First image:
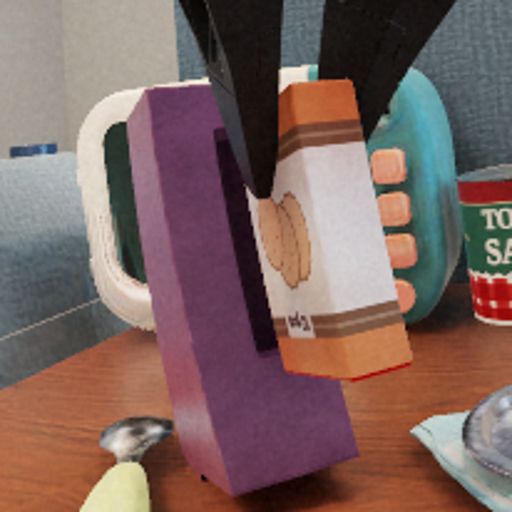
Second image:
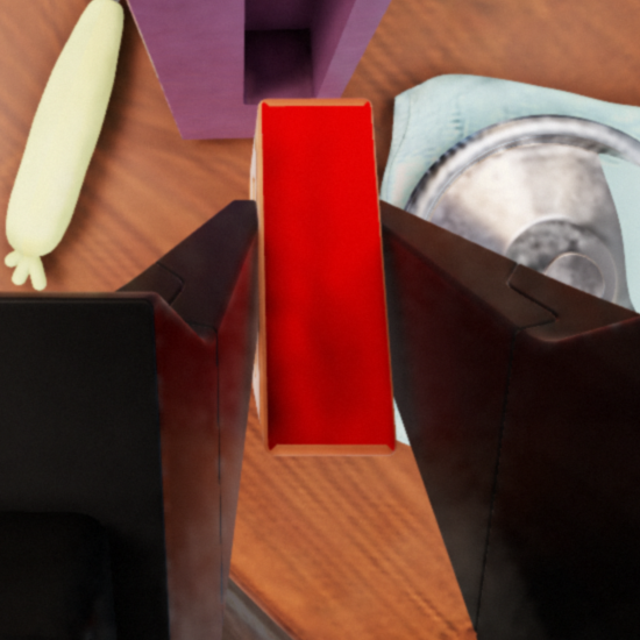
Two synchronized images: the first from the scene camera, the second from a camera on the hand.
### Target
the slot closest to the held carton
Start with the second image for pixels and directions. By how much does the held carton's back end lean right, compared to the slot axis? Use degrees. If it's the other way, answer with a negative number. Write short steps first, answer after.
Leading end at (294, 148)
30 mm back along its center line: (299, 301)
If it were straight, that would be at (302, 301)
The difference has a component of 3.0 px left
At about 5.23 px/mm, that's 3.0 / 5.23 = 0.6 mm
Its back end leans asin(0.6 / 30) = 1° that way, so its leading end points right
Final answer: -1

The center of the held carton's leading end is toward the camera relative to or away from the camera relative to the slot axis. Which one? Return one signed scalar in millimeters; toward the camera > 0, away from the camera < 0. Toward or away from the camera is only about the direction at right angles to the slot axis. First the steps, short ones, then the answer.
The second image: leading end at (294, 148), slot at (289, 54)
The first image: leading end at (284, 247), slot at (260, 239)
Let g be the gap along the axis, d the offset away from the second image's camera, and s the offset to the right in the second image
s ≈ 0.0 mm
In the second image it looks 19.4 mm out along the axis: 0.94 g + 0.35 d = 19.4
In the first image it looks 4.5 mm across the axis (down is positive): 1.0 d + 0.05 s = 4.5
Solving: g = 19.0 mm, d = 4.5 mm
Final answer: -4.5

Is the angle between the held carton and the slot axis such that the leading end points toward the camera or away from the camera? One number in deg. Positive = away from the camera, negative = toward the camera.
1

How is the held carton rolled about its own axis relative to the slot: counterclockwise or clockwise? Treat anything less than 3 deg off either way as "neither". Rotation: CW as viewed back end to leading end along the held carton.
neither
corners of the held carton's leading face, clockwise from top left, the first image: (235, 130), (289, 125), (338, 360), (284, 374)
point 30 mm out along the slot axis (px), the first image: (293, 228)
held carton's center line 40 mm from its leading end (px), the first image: (336, 230)
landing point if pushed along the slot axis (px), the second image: (289, 62)
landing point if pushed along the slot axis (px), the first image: (264, 252)

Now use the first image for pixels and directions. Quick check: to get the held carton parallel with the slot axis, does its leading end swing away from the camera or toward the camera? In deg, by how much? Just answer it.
toward, 1 deg
